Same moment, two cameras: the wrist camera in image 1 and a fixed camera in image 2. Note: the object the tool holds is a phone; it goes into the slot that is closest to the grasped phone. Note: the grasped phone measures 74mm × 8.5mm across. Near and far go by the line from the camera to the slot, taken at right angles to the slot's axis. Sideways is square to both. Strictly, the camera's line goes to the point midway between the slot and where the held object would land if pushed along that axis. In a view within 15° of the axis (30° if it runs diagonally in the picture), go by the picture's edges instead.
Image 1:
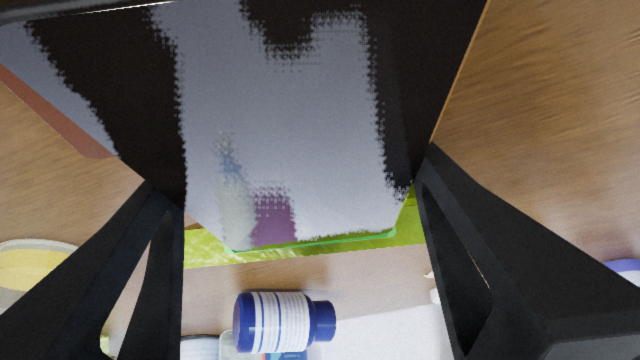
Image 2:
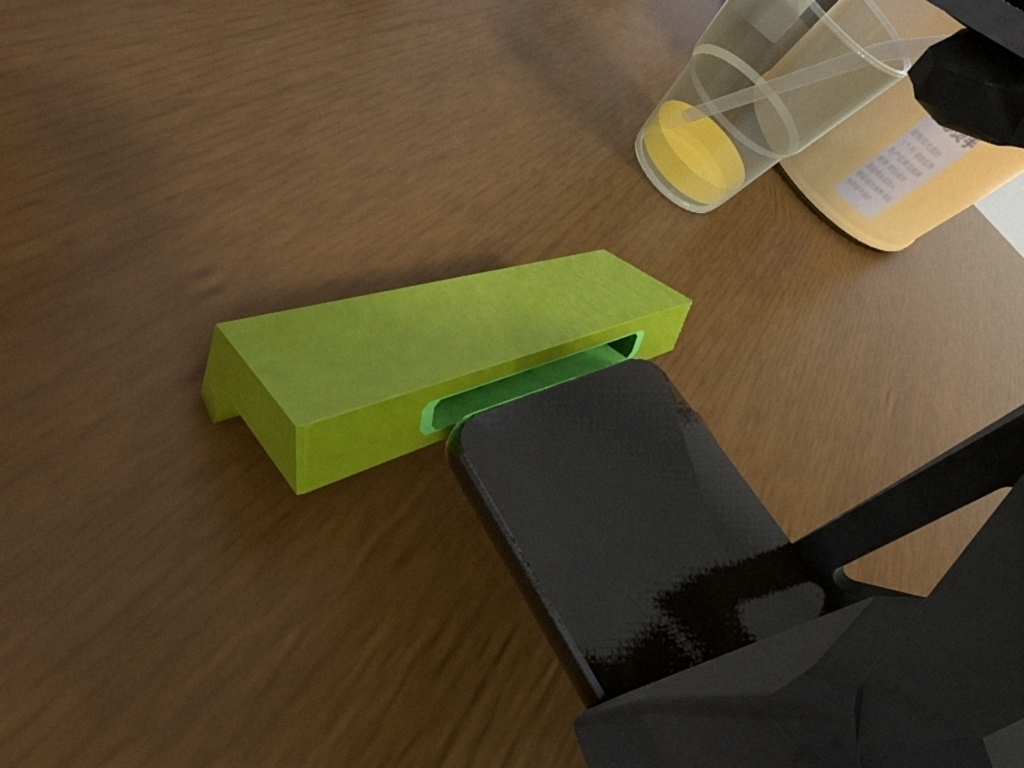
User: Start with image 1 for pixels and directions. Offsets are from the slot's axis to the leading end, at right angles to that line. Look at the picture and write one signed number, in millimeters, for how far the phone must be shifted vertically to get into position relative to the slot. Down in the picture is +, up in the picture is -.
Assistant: +1 mm

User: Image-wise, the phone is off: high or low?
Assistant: High

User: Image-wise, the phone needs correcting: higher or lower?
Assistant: Lower

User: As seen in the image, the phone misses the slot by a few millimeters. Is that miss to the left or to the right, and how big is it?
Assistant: To the right, 2 mm

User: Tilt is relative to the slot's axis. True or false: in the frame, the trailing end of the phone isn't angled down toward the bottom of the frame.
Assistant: True

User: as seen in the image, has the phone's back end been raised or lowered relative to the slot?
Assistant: it's been raised.

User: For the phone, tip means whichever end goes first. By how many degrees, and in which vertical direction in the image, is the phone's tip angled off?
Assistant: 21° down
